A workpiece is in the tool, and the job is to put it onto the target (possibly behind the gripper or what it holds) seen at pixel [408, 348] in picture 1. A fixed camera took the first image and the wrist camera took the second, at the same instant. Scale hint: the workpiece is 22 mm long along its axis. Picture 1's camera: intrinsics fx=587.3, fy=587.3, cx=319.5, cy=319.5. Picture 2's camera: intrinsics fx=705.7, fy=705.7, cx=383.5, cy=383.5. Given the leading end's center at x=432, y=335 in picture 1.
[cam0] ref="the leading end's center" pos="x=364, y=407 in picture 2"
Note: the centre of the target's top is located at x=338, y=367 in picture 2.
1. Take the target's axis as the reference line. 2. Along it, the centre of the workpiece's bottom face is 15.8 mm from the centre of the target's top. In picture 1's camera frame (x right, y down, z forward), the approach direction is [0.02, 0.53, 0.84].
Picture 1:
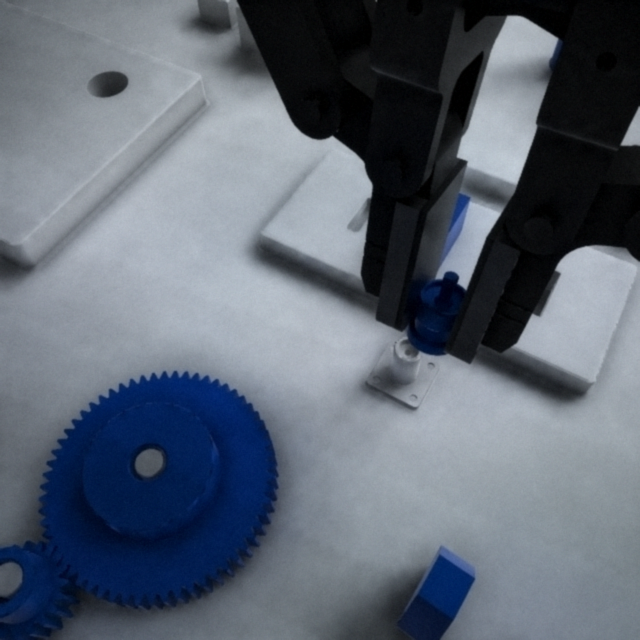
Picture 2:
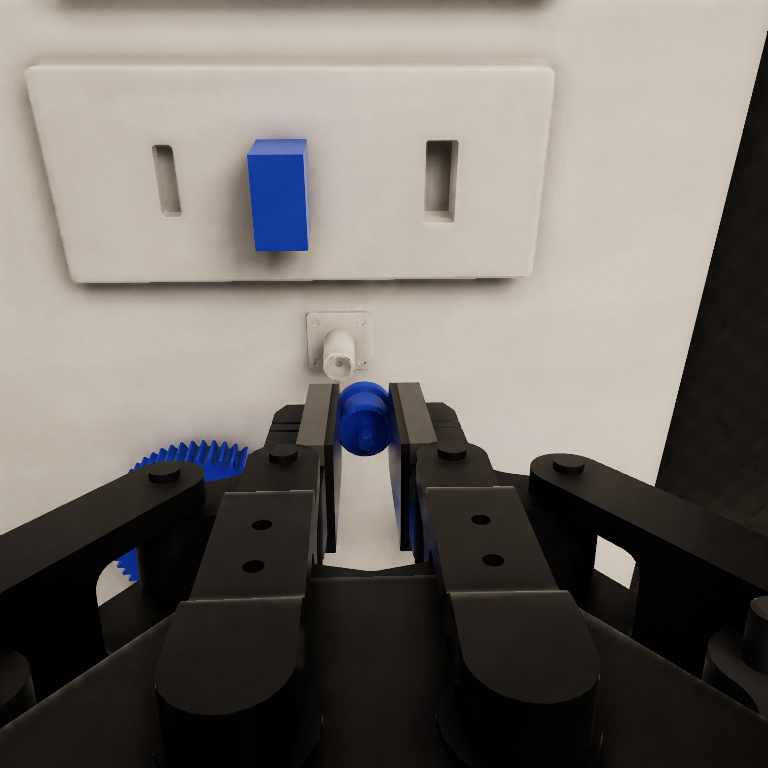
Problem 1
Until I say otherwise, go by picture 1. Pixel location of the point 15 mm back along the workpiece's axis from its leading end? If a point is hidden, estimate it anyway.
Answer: x=445, y=295
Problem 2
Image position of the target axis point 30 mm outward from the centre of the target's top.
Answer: x=421, y=287
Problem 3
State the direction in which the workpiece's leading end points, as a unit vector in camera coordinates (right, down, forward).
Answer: [-0.06, 0.66, 0.75]
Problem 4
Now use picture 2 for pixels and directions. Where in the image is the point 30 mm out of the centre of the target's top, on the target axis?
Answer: x=337, y=432
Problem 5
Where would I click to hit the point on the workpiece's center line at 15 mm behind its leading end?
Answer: x=365, y=432
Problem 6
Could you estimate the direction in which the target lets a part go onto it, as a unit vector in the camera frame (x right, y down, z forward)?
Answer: [-0.05, -0.50, 0.87]
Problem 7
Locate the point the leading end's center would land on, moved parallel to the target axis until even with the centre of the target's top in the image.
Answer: x=362, y=375
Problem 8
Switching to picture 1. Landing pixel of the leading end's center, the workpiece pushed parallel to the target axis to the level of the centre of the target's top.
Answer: x=424, y=364
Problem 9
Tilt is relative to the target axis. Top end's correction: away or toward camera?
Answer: toward
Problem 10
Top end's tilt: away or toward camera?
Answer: away
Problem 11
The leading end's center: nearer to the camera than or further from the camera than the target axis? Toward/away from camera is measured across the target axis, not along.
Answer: nearer
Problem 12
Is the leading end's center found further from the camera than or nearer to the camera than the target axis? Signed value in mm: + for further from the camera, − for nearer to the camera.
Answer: -3.8
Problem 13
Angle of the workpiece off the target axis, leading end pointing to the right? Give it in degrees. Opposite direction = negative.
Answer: -2
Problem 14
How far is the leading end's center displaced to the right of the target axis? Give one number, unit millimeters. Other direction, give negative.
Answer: 5.4
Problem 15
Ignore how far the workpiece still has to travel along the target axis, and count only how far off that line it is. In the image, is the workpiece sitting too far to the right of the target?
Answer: Yes
